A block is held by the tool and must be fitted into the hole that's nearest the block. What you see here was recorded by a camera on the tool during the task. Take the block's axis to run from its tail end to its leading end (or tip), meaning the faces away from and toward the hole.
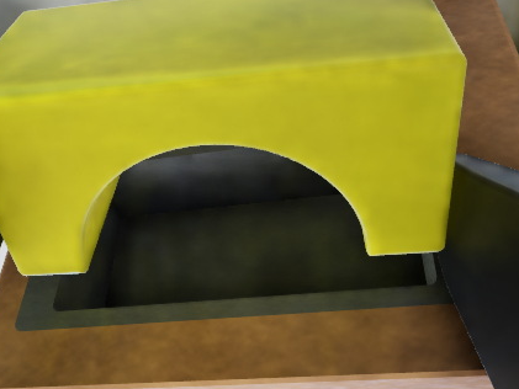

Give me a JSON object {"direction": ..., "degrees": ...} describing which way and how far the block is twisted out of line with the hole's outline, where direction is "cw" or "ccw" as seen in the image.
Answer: {"direction": "ccw", "degrees": 2}
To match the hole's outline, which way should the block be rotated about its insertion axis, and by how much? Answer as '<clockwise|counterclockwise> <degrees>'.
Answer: clockwise 2
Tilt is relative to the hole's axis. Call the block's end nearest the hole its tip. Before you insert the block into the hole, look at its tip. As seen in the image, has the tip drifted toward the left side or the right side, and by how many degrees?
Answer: The left side, 10 degrees
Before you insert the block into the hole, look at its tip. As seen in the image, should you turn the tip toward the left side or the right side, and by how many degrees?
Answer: The right side, 10 degrees
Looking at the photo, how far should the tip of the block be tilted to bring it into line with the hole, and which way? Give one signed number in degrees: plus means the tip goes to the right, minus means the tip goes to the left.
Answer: 10°
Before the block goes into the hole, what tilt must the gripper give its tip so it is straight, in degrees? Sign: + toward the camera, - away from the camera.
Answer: -11°
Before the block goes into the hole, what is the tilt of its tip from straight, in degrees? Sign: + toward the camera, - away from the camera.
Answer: +11°
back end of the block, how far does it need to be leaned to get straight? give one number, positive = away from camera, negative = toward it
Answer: -11°
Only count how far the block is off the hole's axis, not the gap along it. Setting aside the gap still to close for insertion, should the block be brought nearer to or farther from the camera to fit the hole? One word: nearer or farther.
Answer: farther
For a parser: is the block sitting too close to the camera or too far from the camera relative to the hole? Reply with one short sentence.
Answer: It is too close to the camera.
